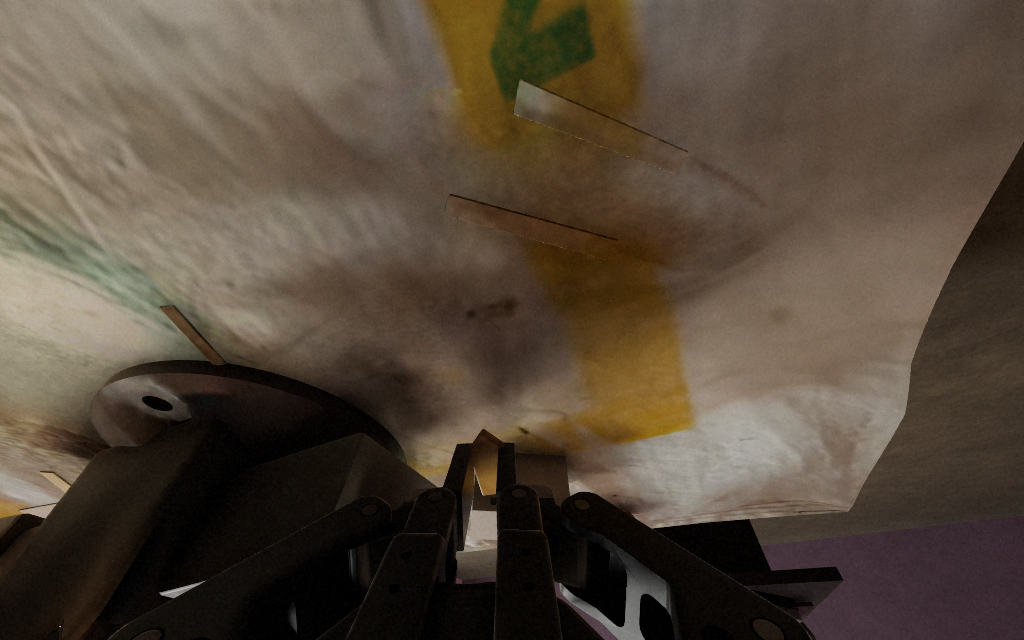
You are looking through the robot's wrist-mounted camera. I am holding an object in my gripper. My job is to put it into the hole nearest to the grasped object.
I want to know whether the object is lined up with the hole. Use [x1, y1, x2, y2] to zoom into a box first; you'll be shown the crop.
[440, 430, 550, 540]
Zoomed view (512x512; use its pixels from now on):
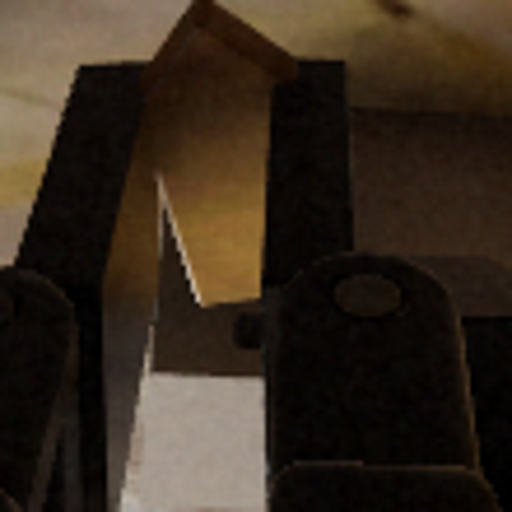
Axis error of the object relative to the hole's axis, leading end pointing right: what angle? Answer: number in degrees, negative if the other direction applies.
6
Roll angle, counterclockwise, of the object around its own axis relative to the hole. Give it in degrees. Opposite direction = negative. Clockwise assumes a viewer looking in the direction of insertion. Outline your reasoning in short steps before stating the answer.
Across its leading end, its midline runs from (195, 293) to (312, 278)
Matched to the hole, that would run from (195, 286) to (312, 286)
So it's rolled about 7° counterclockwise
So: 7
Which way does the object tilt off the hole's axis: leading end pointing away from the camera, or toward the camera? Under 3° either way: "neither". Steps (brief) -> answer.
If it were straight, the object would be seen about 23° from end-on
It's seen about 16° from end-on
Its rear end leans 23 - 16 = 7° toward the camera, so its leading end points away from the camera
So: Away
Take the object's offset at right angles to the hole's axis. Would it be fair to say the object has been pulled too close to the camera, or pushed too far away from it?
pulled
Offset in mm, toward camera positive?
1.2 mm
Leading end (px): (254, 286)
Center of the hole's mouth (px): (294, 333)
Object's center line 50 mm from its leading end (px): (221, 122)
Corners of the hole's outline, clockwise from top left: (234, 313), (356, 318), (356, 354), (232, 348)
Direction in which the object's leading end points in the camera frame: [0.02, 0.65, 0.76]
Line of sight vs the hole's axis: 22°
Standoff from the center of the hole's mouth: 13.4 mm
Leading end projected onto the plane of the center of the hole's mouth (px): (246, 333)
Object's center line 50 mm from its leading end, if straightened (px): (290, 63)
